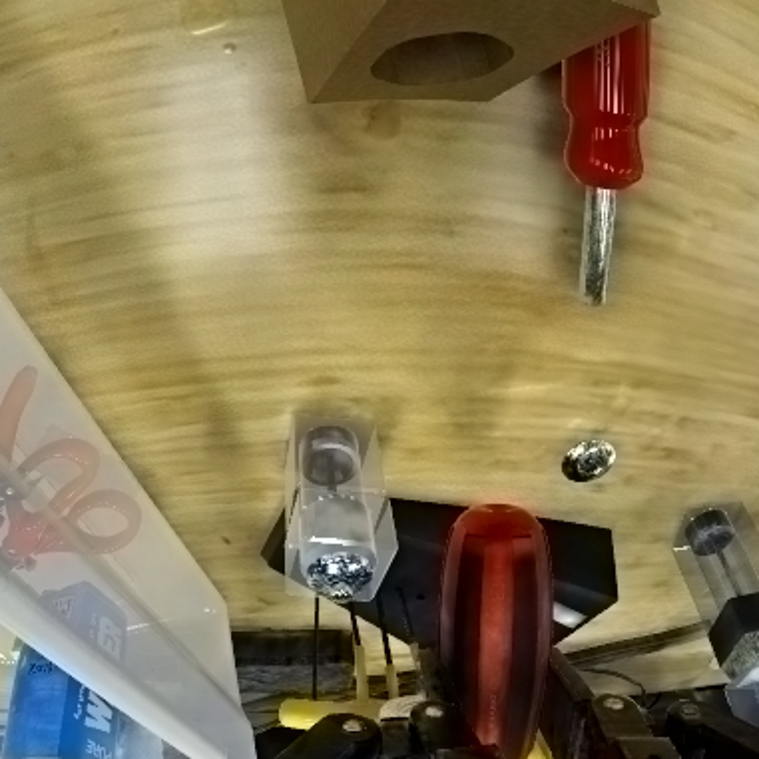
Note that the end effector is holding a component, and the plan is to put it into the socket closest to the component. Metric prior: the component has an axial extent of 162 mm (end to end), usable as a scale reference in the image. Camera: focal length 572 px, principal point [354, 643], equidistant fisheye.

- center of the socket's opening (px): [442, 61]
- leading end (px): [497, 507]
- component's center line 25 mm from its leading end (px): [496, 600]
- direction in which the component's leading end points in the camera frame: [-0.06, -0.91, -0.41]
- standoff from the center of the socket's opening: 111.3 mm
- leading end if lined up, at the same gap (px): [518, 509]
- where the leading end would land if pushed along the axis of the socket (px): [419, 67]

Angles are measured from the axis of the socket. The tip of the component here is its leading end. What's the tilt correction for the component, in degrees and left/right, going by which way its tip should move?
6° left

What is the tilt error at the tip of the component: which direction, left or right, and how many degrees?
Right, 6°

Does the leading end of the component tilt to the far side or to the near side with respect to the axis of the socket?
far side

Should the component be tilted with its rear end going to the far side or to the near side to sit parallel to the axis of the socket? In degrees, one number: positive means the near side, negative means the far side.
-9

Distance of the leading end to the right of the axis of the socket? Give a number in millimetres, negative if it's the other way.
-5.2

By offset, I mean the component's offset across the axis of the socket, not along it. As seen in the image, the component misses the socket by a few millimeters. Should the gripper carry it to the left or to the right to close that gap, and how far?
To the right, 5.2 mm

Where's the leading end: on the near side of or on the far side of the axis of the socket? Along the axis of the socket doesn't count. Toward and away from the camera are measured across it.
far side
